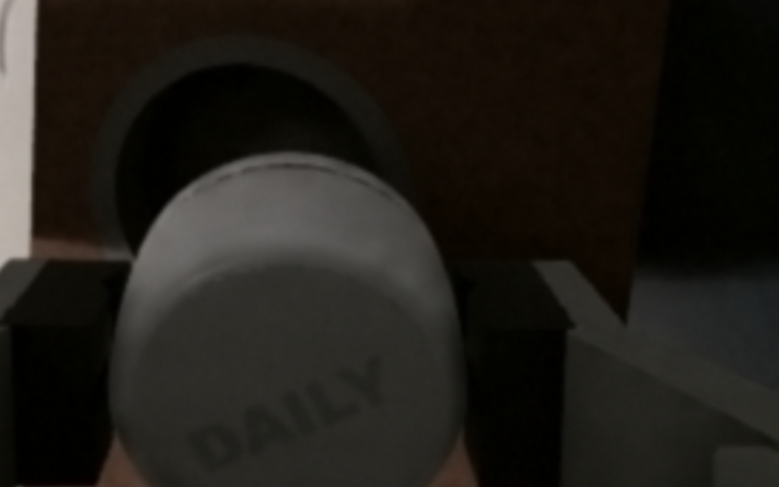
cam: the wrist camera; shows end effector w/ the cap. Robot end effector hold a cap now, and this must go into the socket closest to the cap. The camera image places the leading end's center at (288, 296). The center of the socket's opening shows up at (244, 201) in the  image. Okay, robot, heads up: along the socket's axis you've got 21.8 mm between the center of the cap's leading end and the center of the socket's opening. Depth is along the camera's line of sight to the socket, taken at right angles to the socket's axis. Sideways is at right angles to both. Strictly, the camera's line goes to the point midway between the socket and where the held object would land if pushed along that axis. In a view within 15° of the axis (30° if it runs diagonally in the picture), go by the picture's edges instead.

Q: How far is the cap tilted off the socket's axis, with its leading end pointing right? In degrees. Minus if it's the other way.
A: -11.8

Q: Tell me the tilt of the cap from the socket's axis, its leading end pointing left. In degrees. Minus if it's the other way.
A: 11.8
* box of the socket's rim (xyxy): [114, 64, 384, 333]
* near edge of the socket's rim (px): (304, 80)
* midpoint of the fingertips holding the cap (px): (289, 308)
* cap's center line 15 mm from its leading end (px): (287, 381)
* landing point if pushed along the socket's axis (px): (315, 225)
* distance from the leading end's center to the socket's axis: 12.1 mm
